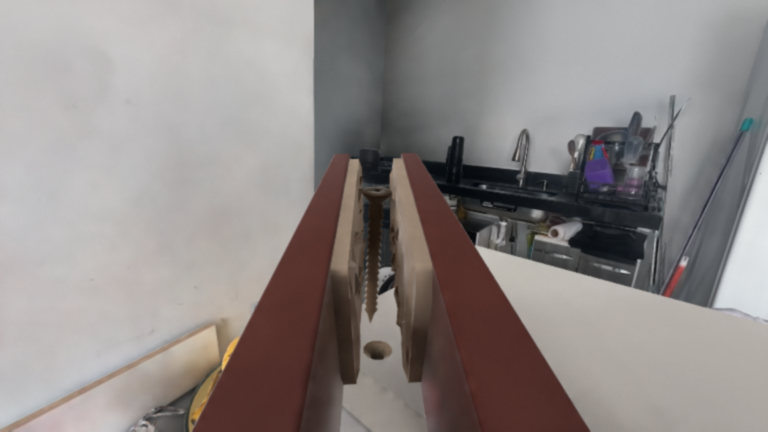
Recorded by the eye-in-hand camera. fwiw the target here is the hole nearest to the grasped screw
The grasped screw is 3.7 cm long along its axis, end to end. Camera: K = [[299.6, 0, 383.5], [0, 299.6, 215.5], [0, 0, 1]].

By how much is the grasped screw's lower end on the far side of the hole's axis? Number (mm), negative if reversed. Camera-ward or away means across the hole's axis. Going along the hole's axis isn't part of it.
2
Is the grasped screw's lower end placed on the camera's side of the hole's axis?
no
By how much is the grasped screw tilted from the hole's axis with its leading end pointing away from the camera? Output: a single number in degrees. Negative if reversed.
6
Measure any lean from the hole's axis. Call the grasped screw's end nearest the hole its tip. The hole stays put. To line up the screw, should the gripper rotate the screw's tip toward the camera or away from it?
Rotate the tip 6° toward the camera.
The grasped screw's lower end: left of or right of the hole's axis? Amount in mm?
left, 2 mm
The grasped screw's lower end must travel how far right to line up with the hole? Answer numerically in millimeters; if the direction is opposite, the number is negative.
2
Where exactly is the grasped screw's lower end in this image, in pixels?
[370, 323]
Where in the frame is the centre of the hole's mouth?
[377, 349]
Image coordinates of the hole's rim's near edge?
[377, 358]
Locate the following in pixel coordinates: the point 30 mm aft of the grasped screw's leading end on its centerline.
[375, 217]
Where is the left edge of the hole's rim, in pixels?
[365, 349]
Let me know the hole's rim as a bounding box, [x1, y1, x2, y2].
[365, 342, 389, 358]
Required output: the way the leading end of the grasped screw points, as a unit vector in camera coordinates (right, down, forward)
[-0.06, 0.94, 0.33]
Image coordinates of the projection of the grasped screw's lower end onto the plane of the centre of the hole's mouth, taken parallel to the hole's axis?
[369, 345]
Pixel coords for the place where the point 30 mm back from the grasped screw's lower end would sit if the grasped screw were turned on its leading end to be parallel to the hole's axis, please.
[375, 214]
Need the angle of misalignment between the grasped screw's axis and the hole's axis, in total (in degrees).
6 deg
